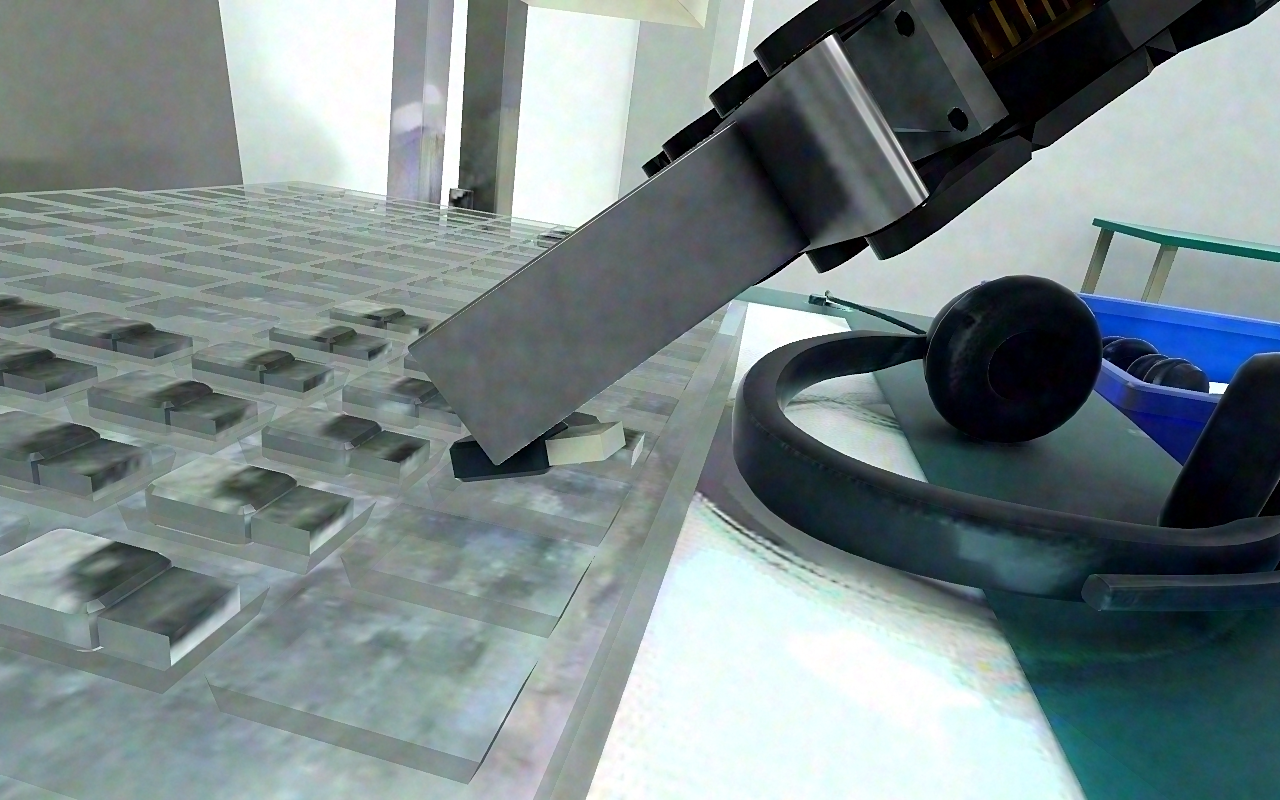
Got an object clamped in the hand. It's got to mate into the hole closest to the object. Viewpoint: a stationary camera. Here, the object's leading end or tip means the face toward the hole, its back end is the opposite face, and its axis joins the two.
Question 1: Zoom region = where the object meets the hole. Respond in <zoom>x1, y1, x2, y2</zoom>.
<zoom>400, 320, 770, 690</zoom>
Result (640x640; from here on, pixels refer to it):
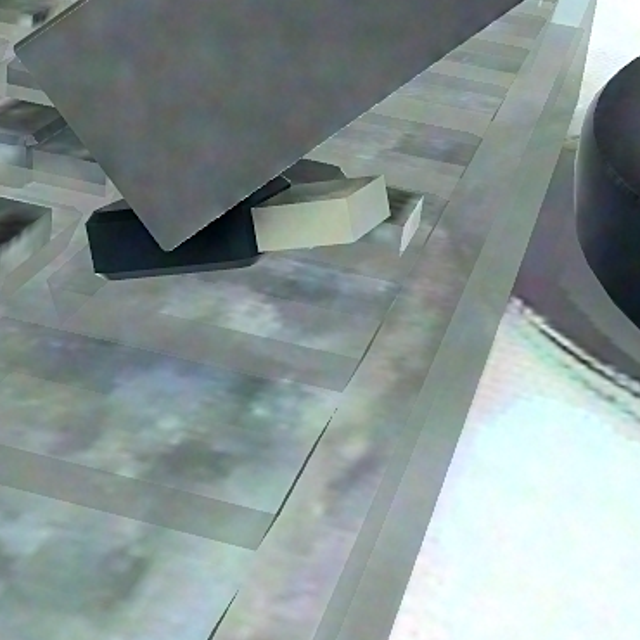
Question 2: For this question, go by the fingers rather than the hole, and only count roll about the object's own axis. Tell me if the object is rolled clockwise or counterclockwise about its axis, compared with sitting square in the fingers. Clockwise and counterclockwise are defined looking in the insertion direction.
Clockwise
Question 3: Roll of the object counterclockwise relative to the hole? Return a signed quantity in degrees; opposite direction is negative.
-4
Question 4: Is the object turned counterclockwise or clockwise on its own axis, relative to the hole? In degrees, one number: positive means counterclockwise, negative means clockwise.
-4
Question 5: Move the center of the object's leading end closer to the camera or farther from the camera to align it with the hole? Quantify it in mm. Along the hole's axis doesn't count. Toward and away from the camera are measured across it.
Farther, 4 mm
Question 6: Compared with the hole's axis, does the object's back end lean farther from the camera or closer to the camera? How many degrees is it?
Farther, 14°
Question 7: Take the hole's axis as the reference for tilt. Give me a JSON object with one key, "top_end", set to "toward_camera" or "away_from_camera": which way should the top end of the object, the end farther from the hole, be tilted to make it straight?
{"top_end": "toward_camera"}
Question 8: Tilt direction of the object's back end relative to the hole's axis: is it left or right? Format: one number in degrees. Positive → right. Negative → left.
-16
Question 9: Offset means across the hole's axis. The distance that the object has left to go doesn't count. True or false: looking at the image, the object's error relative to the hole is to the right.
True
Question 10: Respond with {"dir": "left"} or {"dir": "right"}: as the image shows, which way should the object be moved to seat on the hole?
{"dir": "left"}
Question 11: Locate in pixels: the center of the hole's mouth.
[231, 282]
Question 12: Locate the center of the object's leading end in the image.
[244, 255]
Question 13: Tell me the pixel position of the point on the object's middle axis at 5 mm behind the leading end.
[235, 208]
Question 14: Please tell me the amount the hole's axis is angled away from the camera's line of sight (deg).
63°
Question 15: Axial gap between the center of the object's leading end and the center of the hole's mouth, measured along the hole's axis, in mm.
5 mm
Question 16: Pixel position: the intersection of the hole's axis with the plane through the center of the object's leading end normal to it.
[235, 238]
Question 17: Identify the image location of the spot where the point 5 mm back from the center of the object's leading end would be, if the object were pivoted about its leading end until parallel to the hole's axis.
[248, 211]
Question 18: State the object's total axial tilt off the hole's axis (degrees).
21°
